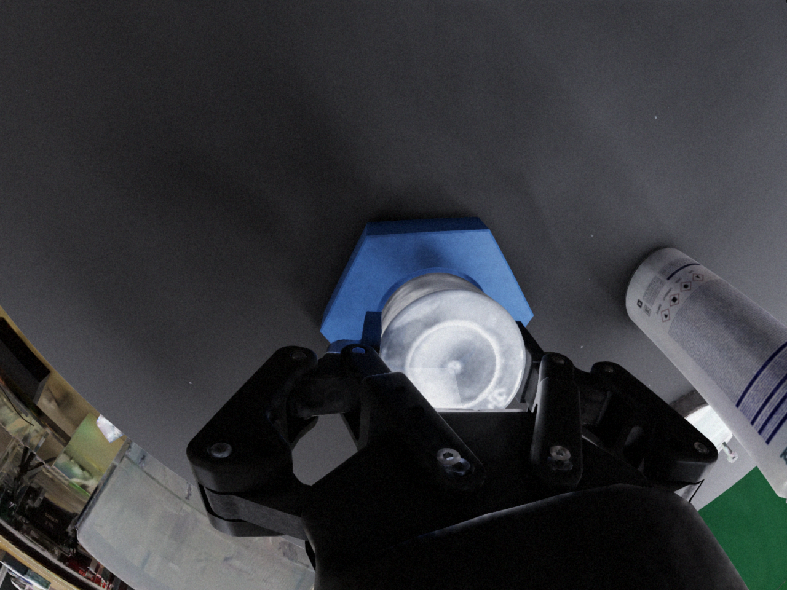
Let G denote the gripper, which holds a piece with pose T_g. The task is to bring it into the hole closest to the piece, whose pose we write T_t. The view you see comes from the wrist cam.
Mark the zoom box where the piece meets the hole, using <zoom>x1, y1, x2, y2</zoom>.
<zoom>300, 240, 550, 490</zoom>
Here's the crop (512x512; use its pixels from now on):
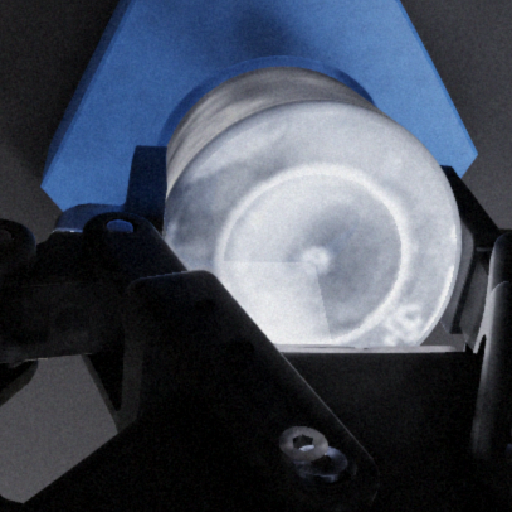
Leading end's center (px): (273,194)
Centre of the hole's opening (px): (266,172)
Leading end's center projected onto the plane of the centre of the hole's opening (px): (267,172)
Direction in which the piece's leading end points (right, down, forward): [-0.02, -0.17, 0.98]
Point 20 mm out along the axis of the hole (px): (277,218)
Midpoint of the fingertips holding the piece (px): (287,186)
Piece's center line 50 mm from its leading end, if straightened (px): (307,338)
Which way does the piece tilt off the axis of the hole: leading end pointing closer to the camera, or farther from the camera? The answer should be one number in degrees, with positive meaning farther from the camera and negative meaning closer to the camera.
18
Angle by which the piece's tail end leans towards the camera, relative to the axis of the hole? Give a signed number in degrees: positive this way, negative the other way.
18
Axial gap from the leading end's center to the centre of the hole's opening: 10 mm
